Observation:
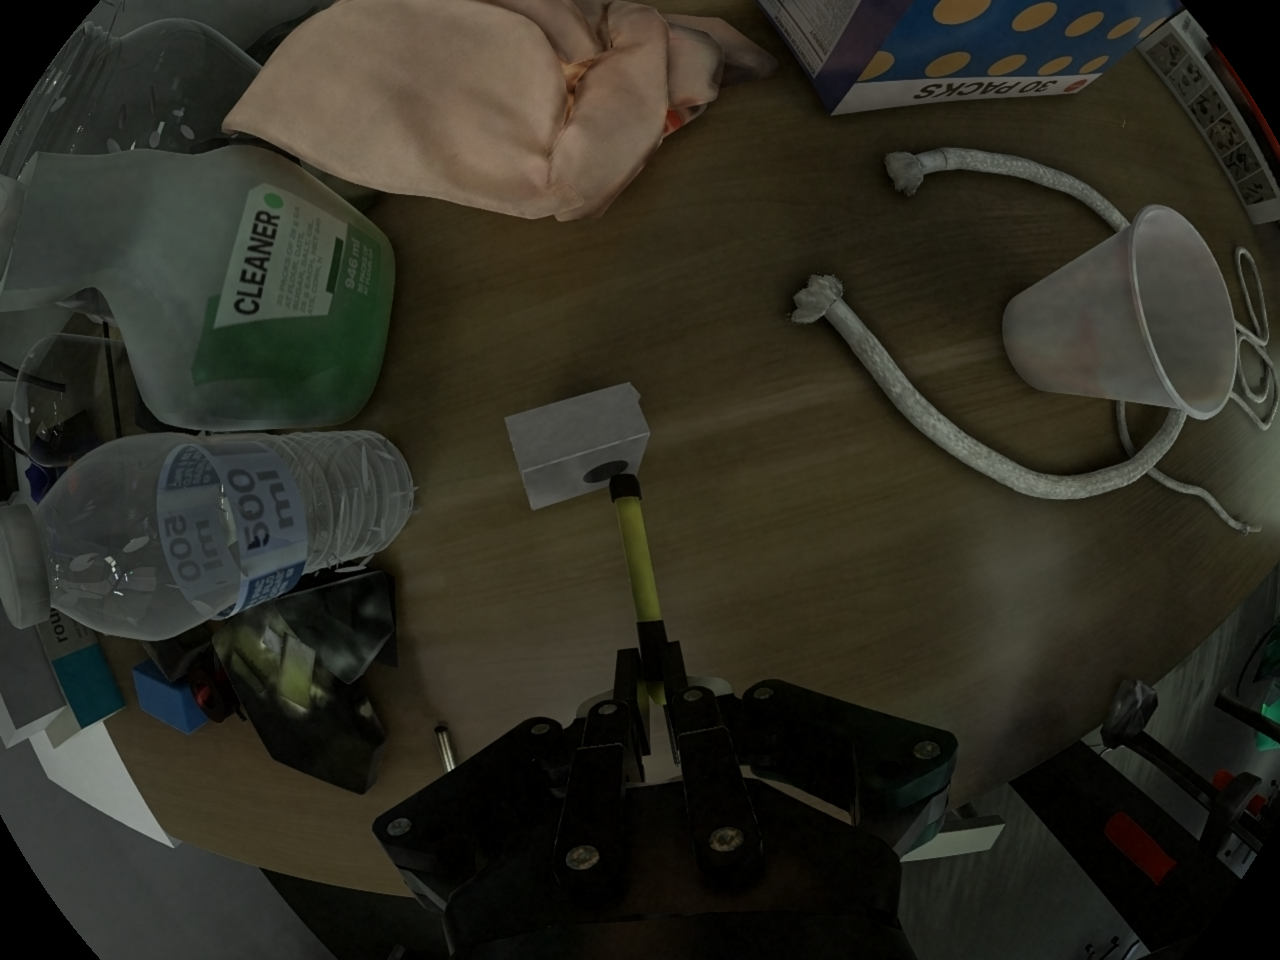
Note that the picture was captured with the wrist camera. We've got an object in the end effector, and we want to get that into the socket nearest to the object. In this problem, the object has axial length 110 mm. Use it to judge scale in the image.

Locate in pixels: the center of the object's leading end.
(623, 477)

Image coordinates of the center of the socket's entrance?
(605, 471)

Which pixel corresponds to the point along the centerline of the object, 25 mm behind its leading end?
(629, 543)

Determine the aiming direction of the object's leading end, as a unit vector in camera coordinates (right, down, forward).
[-0.10, -0.96, 0.27]

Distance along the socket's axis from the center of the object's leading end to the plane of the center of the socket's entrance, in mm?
3.4 mm

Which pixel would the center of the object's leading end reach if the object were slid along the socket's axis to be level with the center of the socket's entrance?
(620, 469)

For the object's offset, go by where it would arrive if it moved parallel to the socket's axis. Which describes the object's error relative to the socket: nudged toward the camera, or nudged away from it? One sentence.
It's nudged away from the camera.

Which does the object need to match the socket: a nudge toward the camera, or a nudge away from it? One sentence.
It needs a nudge toward the camera.

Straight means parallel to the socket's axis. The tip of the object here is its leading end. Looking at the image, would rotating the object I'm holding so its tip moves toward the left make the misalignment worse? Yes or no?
No

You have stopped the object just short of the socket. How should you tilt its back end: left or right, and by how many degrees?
Right, 15°
